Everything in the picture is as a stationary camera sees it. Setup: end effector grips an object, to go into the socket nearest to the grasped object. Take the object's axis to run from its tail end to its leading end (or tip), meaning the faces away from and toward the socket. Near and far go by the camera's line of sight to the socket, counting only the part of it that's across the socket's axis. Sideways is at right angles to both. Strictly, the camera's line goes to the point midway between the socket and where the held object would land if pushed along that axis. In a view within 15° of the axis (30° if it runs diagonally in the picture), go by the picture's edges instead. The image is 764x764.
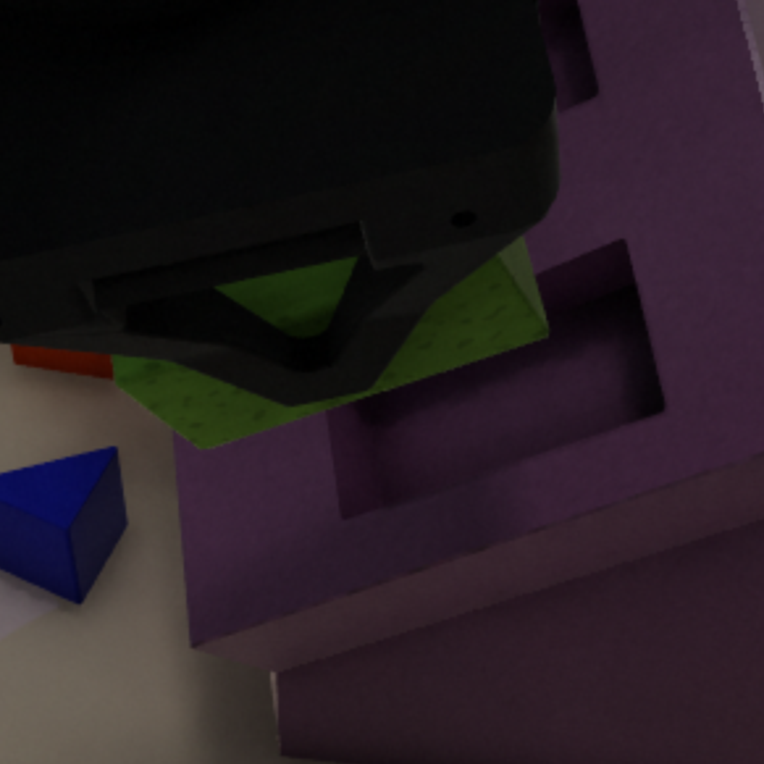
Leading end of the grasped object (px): [355, 324]
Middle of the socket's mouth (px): [480, 386]
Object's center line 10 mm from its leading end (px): [330, 296]
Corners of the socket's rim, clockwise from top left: [319, 365], [629, 234], [666, 410], [340, 527]
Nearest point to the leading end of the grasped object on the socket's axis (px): [355, 308]
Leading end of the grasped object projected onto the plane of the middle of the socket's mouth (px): [480, 401]
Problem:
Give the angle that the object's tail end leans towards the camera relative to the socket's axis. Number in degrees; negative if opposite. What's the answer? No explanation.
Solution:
6
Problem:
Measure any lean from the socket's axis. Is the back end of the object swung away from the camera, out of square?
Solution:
No
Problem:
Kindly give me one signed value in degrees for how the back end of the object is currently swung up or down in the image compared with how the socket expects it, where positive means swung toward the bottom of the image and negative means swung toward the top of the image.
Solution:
-9°
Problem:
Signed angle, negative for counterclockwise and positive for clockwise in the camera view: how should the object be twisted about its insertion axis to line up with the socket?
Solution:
3°
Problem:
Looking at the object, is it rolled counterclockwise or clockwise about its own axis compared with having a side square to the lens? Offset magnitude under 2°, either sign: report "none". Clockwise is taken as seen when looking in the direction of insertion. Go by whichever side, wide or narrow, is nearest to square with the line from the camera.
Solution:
Clockwise
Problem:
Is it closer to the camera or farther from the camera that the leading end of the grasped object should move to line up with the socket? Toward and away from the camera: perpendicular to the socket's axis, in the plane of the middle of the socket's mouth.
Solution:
Farther
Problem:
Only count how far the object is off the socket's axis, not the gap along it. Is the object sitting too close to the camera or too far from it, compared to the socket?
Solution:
Too close
